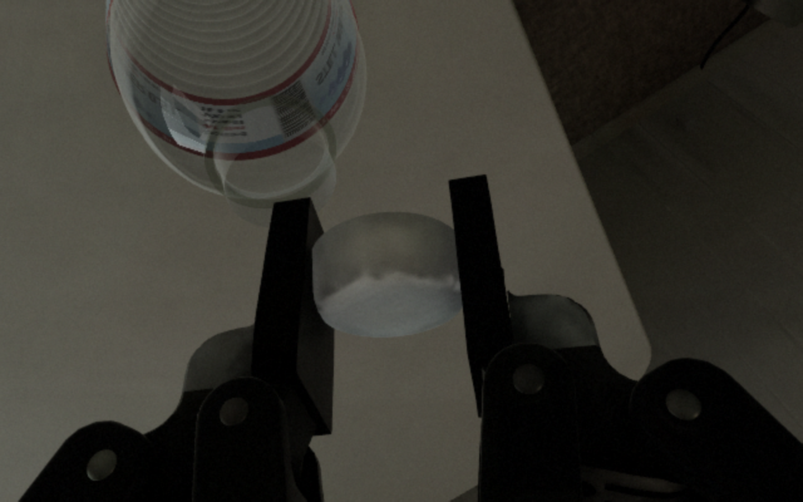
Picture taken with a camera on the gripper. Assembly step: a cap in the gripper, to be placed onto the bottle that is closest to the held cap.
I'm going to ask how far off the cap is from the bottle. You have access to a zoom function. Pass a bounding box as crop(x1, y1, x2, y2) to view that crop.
crop(120, 20, 500, 400)
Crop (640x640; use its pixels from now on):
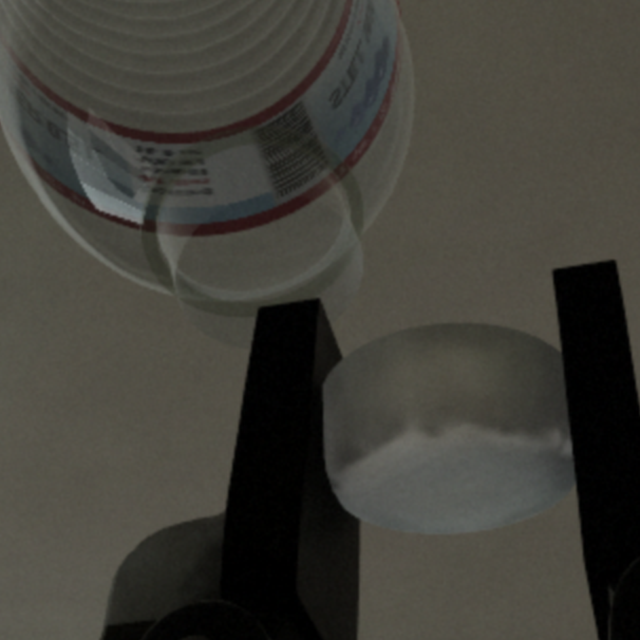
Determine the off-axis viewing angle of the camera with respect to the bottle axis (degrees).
37
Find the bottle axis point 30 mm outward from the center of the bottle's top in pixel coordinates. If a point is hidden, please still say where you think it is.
(328, 451)
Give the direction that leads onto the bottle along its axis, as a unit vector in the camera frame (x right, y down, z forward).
[-0.32, -0.65, 0.69]
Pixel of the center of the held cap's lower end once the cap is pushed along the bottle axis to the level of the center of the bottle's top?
(398, 281)
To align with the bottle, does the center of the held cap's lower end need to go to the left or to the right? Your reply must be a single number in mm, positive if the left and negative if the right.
14.1
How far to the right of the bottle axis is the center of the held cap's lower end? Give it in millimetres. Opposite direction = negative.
14.1
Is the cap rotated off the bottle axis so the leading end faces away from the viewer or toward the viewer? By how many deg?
13° toward
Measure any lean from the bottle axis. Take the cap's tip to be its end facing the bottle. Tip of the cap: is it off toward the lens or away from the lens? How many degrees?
Toward the lens, 13°
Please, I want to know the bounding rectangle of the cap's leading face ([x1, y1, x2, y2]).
[320, 319, 576, 452]
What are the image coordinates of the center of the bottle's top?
(271, 276)
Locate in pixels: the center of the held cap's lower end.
(449, 392)
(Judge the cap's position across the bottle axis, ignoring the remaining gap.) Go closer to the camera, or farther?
Closer.
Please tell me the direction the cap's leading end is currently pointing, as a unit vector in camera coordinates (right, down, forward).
[-0.07, -0.86, 0.51]
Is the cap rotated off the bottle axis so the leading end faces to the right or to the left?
Right
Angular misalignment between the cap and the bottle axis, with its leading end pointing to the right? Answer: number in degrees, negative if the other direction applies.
17
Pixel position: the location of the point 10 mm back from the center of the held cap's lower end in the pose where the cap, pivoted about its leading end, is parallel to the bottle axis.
(478, 454)
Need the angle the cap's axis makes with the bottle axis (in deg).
21
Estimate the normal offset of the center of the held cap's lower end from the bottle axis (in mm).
16.0
